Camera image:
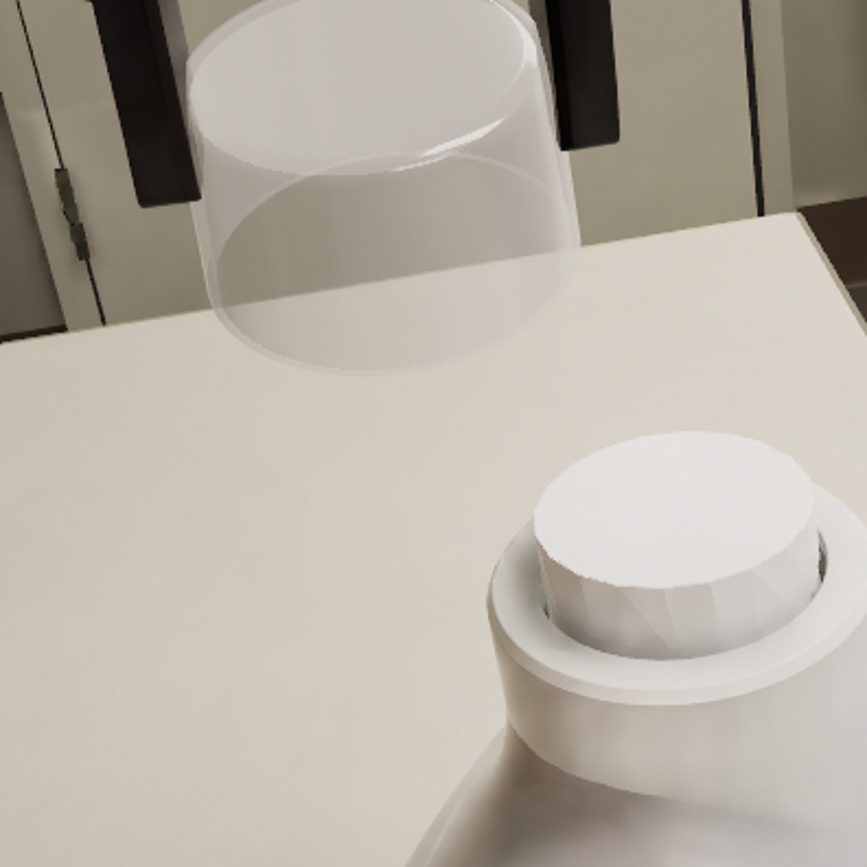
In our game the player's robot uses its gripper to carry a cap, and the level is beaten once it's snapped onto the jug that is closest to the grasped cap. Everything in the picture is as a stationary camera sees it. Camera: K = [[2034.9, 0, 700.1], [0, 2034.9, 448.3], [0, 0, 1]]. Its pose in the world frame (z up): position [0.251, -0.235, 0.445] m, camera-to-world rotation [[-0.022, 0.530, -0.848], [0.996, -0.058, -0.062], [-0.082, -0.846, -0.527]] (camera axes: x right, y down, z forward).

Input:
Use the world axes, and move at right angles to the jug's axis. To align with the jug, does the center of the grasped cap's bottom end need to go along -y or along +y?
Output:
+y
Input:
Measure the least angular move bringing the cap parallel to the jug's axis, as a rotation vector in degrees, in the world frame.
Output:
[3, -9, 0]
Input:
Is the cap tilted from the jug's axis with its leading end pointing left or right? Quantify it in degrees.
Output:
left, 1°
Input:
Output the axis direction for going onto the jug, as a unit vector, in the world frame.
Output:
[0.00, 0.00, -1.00]
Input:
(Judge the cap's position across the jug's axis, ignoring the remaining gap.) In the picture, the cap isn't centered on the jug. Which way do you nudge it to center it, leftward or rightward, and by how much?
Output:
Rightward, 31.3 mm
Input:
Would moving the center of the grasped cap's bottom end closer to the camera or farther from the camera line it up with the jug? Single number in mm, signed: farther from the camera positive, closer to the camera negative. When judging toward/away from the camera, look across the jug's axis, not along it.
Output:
15.3
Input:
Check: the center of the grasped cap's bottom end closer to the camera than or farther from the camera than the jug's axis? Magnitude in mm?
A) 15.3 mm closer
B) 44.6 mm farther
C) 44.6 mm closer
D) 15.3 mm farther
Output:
A
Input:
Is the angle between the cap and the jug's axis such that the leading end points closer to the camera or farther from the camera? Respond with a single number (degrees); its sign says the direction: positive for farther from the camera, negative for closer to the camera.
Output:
10
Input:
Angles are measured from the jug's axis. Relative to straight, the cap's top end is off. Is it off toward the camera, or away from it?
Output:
toward
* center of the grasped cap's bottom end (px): [395, 257]
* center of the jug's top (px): [673, 504]
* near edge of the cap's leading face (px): [401, 375]
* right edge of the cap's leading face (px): [584, 235]
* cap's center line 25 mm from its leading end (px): [366, 77]
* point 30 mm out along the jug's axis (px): [653, 317]
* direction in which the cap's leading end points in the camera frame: [0.03, 0.75, 0.66]
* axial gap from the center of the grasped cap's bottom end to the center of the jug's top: 51.1 mm
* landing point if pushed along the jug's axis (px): [456, 598]
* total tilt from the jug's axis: 10°
